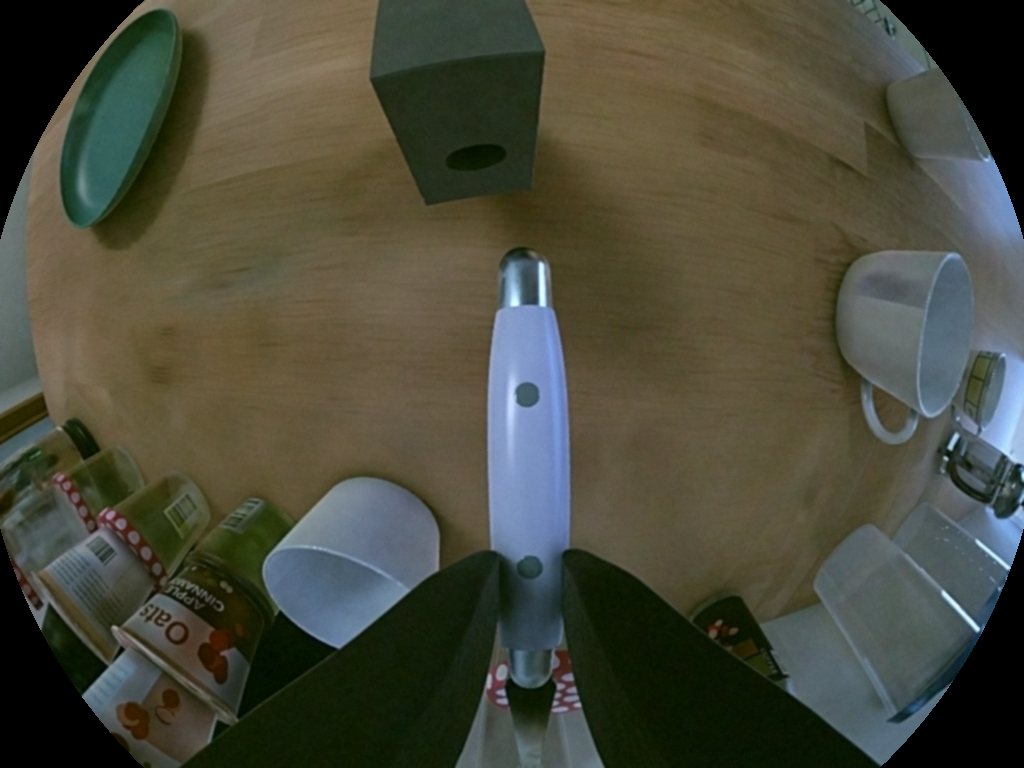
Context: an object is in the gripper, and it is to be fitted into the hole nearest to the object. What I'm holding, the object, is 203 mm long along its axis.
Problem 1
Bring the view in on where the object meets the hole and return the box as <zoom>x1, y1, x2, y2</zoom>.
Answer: <zoom>250, 70, 700, 520</zoom>
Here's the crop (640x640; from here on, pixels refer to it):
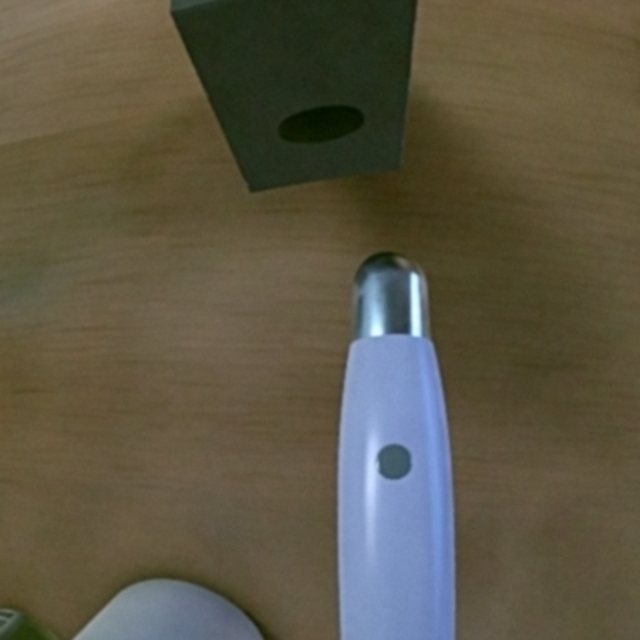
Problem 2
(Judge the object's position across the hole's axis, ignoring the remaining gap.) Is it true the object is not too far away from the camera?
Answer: Yes
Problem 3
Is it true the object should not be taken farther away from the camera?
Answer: No
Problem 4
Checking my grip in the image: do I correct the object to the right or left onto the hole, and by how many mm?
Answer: Left, 8 mm
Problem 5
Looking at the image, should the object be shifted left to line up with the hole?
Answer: Yes
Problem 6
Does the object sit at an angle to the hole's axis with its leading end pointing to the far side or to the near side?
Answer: Far side
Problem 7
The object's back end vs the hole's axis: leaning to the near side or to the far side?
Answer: Near side
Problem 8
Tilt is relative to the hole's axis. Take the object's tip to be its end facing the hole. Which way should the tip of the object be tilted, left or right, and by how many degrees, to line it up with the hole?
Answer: Left, 7 degrees
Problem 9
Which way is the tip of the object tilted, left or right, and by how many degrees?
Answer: Right, 7 degrees
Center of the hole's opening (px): (321, 125)
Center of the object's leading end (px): (388, 254)
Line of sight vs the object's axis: 57°
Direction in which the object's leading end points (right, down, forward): [-0.01, -0.98, 0.21]
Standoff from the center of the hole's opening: 34 mm
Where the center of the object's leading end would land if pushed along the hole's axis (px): (360, 105)
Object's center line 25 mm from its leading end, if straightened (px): (412, 393)
